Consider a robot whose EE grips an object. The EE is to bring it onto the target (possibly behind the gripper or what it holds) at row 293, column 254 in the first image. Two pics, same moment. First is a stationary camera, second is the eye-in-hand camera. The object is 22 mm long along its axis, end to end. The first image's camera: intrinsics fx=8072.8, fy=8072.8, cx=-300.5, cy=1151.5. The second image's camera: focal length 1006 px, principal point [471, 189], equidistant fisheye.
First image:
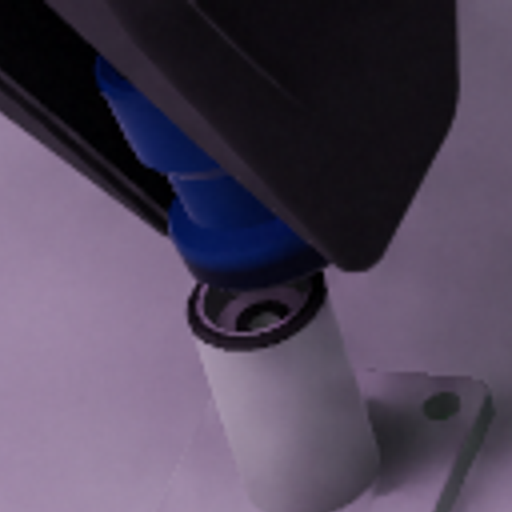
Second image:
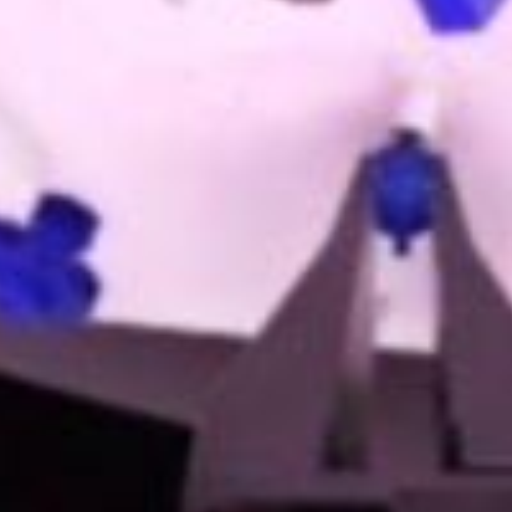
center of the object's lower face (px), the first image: [294, 220]
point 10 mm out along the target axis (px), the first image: [213, 169]
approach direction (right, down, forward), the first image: [0.28, 0.64, 0.71]
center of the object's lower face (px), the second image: [403, 161]
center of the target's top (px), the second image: [408, 141]
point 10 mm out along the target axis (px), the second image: [396, 181]
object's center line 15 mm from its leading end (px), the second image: [402, 224]
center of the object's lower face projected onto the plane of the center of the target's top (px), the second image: [406, 151]
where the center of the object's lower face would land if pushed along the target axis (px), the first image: [304, 251]
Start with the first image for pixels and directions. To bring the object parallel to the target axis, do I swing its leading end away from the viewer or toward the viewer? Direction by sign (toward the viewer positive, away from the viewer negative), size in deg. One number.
-9.5
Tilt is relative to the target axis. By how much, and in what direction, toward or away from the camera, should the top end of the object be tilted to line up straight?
9.5° toward the camera
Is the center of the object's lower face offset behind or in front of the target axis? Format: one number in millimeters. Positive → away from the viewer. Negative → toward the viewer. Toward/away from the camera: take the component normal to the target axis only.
2.2
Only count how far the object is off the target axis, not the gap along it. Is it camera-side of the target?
No.
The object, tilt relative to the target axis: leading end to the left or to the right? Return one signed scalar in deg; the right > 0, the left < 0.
8.6
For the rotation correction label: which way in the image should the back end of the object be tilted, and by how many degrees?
Right, 8.6°
